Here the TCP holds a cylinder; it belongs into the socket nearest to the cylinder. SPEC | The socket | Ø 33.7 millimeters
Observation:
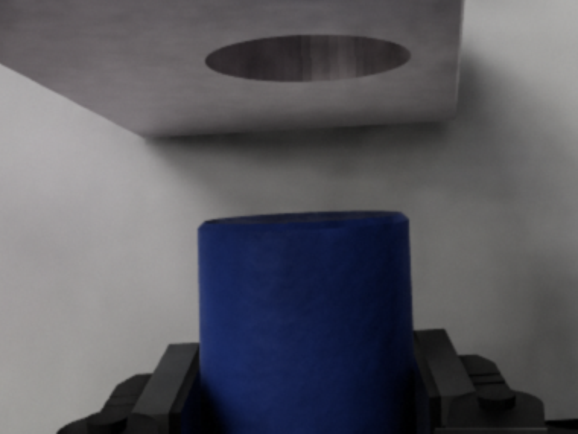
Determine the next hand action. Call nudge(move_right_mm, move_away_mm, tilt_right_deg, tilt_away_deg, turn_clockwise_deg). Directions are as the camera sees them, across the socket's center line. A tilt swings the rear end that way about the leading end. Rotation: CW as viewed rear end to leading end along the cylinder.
nudge(1.5, 2.7, 0, -7, 0)
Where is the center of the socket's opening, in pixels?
[309, 60]
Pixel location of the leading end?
[304, 216]
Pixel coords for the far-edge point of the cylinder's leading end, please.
[304, 212]
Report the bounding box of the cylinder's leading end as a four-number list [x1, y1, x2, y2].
[197, 210, 408, 224]
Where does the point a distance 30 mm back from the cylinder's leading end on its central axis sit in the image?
[309, 413]
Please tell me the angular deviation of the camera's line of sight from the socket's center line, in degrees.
77 deg
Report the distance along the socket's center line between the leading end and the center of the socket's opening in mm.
26 mm
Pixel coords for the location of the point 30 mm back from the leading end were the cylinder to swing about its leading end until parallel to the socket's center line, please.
[309, 418]
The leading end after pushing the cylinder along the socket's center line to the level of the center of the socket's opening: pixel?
[299, 56]
